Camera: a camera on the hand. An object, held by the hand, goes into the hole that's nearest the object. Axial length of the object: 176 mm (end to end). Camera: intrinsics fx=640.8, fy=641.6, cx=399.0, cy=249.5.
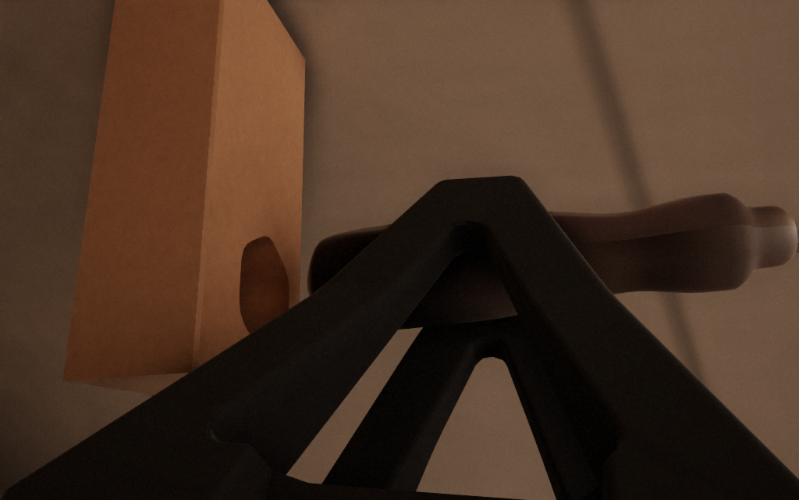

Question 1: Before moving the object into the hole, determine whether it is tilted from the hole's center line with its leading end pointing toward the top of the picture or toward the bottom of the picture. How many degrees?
Down, 1 degree

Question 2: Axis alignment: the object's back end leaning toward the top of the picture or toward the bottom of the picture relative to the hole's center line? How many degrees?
Up, 1 degree

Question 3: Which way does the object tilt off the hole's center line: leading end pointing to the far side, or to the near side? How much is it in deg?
Near side, 1 degree

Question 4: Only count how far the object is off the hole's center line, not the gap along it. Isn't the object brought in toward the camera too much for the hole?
No

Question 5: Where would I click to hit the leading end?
(313, 286)

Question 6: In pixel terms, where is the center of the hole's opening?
(266, 294)

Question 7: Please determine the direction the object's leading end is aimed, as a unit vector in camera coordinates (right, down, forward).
[-0.97, 0.12, 0.20]

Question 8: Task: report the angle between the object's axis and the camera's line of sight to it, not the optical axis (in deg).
70 degrees

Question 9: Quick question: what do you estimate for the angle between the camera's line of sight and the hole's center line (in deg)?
66 degrees

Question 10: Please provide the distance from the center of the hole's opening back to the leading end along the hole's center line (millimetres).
7 mm

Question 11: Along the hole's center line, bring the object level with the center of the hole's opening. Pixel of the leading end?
(277, 289)

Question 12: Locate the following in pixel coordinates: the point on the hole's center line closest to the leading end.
(303, 290)
